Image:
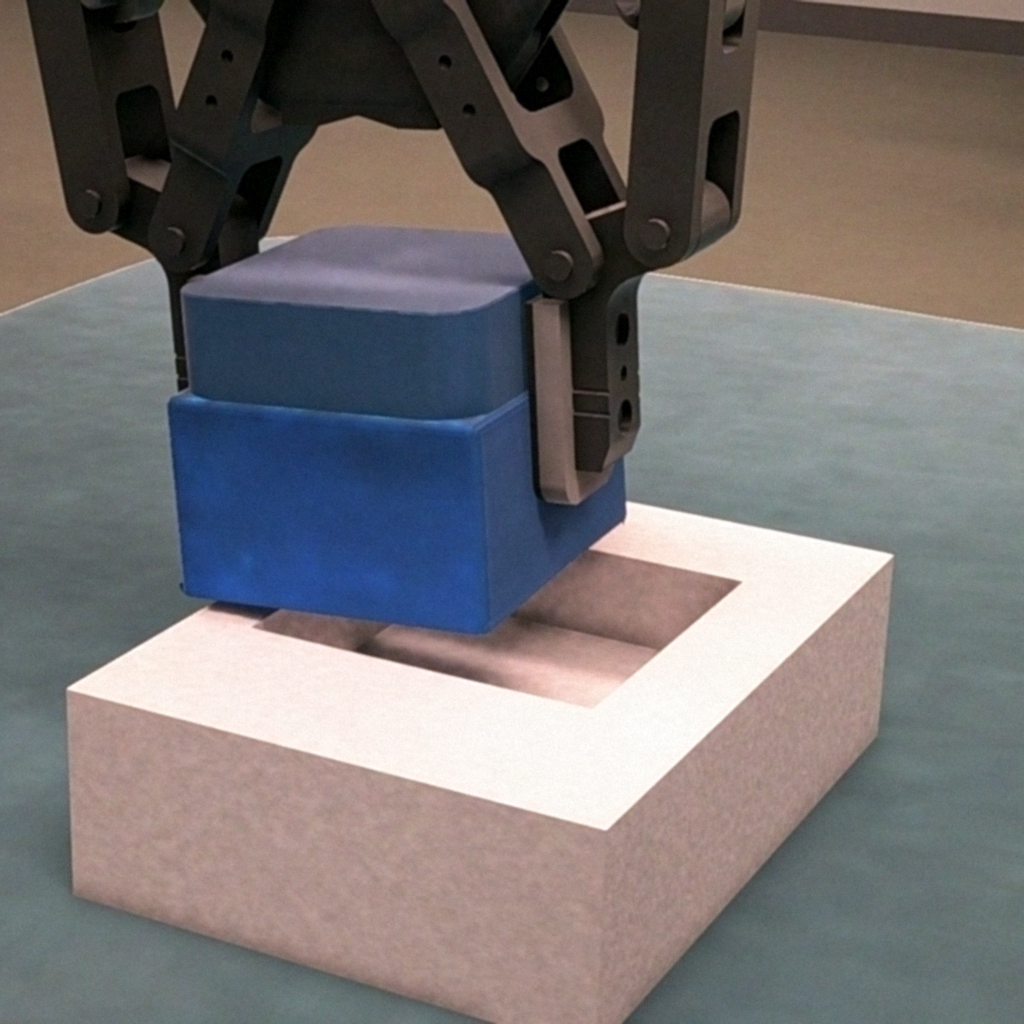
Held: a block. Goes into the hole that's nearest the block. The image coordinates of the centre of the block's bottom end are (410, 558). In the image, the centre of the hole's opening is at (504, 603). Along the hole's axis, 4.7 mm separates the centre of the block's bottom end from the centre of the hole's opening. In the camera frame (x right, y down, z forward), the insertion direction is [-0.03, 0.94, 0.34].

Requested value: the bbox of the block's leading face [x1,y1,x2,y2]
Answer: [179, 492, 627, 636]

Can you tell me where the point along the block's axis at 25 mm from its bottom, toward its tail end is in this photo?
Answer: (402, 432)

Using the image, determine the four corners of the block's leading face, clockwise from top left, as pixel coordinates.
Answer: (179, 595), (346, 492), (627, 523), (485, 636)

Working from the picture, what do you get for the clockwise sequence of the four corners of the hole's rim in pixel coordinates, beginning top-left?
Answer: (250, 627), (432, 515), (743, 581), (592, 709)

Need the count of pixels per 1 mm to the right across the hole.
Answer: 5.4

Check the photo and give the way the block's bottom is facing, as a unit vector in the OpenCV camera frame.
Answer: [0.05, 0.95, 0.32]

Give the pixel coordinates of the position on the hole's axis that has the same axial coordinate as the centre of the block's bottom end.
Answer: (505, 580)

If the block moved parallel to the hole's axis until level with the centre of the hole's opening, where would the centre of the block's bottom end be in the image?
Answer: (409, 581)

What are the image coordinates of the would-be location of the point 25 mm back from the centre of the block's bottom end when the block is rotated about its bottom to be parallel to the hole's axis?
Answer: (412, 433)

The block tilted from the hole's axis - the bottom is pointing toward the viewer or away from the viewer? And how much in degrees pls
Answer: 2° toward

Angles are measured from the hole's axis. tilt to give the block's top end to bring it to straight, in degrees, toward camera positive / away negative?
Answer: +2°

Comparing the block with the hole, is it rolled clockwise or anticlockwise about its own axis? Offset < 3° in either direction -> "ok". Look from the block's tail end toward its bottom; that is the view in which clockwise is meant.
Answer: ok

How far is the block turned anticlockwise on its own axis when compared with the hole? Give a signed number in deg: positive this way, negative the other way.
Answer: 1

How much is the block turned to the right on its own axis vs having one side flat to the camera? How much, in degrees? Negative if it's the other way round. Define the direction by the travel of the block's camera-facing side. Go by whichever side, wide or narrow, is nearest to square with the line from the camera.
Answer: -29

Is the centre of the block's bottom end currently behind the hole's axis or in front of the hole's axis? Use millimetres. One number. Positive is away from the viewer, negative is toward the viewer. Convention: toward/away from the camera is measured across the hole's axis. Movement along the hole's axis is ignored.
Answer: 10.0

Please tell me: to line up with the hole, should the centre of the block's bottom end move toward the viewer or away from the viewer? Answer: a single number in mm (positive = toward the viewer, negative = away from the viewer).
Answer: 10.0

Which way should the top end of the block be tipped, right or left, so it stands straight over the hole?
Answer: It should be tipped right.
